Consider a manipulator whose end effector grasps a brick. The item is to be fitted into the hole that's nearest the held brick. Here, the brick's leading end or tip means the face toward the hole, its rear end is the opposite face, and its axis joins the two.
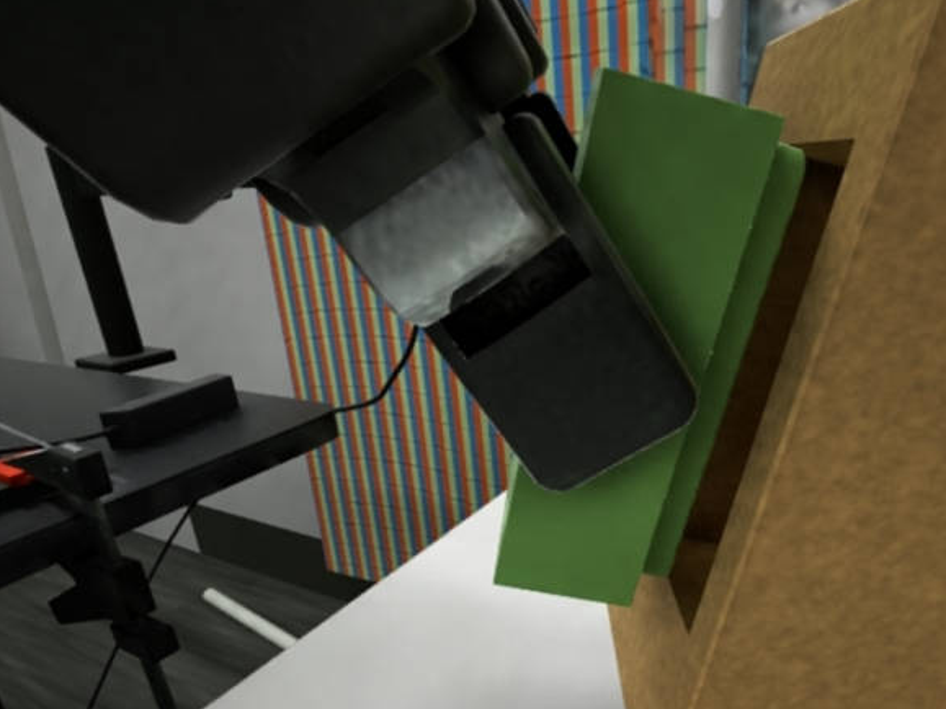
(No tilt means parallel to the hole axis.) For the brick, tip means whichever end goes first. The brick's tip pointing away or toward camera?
toward
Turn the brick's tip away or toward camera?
away
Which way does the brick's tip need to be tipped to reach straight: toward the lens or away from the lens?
Away from the lens, by 2°.
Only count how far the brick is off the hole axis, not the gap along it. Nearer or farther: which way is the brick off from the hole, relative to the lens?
Nearer
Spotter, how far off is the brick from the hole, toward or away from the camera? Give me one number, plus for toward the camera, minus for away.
+1.5 mm
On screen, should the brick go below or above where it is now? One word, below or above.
below
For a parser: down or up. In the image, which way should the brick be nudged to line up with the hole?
down
